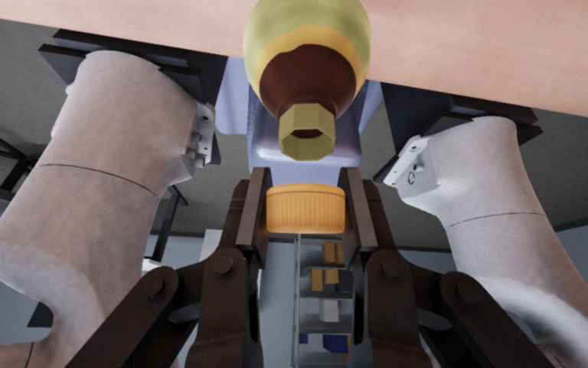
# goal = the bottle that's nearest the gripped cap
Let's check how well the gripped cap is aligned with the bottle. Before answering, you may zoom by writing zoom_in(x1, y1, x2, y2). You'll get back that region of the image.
zoom_in(210, 100, 390, 280)
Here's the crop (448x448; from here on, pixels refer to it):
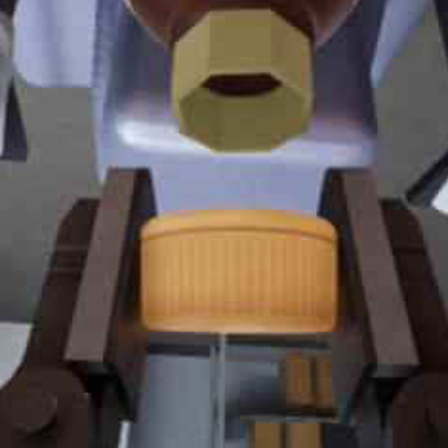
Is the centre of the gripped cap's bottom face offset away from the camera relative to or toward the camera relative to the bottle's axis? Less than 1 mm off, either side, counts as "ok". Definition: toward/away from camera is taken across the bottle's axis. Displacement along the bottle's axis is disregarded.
Away
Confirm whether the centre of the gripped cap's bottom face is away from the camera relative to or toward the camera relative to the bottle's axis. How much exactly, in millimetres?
Away, 2.0 mm
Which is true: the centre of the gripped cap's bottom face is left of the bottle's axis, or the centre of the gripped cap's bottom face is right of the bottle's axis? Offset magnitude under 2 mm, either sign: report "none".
none
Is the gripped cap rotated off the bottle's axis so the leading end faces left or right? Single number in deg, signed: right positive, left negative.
0
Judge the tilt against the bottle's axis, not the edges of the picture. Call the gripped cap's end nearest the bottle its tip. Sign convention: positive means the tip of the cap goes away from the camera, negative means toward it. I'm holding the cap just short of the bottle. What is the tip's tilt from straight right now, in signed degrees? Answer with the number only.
-13
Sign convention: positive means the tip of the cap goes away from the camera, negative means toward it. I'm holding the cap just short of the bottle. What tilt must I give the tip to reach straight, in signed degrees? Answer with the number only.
13
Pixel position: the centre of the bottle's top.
[241, 114]
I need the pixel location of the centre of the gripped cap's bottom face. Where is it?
[237, 229]
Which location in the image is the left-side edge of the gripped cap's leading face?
[142, 228]
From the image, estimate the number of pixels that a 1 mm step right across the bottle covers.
5.5
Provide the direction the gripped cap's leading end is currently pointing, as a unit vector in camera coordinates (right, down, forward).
[0.02, -0.97, 0.25]
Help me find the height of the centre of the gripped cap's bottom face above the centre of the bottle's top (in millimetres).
21.9 mm
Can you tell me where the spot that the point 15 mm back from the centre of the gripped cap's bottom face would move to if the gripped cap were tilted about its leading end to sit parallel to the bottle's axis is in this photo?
[237, 317]
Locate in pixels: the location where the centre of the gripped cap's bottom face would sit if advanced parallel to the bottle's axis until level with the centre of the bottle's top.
[238, 121]
